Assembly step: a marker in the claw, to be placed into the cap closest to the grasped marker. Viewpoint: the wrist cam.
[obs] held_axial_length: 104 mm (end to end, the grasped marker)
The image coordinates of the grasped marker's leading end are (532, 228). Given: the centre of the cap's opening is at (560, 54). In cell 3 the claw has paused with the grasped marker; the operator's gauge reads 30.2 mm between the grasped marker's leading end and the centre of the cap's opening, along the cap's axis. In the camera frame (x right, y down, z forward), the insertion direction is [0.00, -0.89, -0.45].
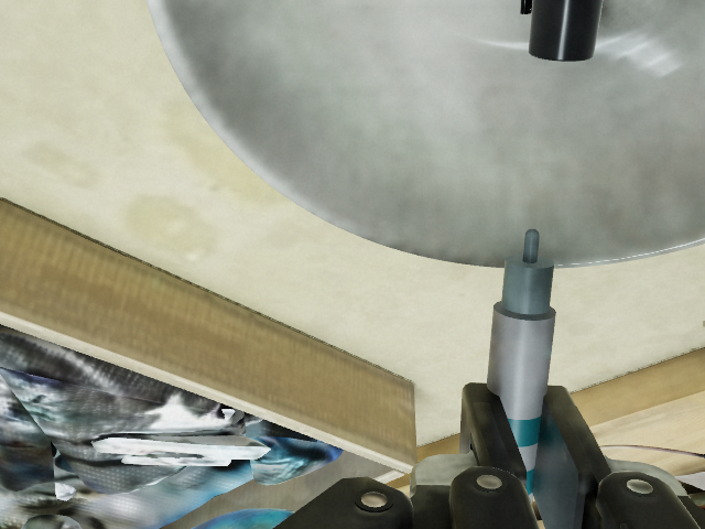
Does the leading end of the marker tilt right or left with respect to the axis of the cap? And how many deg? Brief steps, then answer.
Leading end at (532, 228)
30 mm back along its center line: (518, 370)
If it were straight, that would be at (517, 358)
The difference has a component of 2.9 px right
At about 4.94 px/mm, that's 2.9 / 4.94 = 0.6 mm
Its rear end leans asin(0.6 / 30) = 1° that way, so its leading end points left
So: Left, 1°

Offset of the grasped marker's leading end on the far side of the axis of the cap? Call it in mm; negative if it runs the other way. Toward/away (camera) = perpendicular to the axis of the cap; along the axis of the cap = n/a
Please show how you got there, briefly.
Leading end at (532, 228), cap at (560, 54)
Gap along the axis ≈ 30.2 mm
Pushed straight in, it lands at (551, 71)
Its miss has a component of 16.6 px to the near side
Scale that way ≈ 1.13 px/mm
Offset = 16.6 / 1.13 = 14.7 mm
So: -14.7

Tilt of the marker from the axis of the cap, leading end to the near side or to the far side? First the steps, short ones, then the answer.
Leading end at (532, 228)
30 mm back along its center line: (518, 370)
If it were straight, that would be at (517, 358)
The difference has a component of 13.2 px to the near side
At about 2.65 px/mm, that's 13.2 / 2.65 = 5.0 mm
Its rear end leans asin(5.0 / 30) = 10° that way, so its leading end points to the far side
So: Far side

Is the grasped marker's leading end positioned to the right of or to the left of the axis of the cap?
Left
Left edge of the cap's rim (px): (531, 53)
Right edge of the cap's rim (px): (589, 56)
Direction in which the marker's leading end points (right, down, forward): [0.03, -0.96, -0.29]
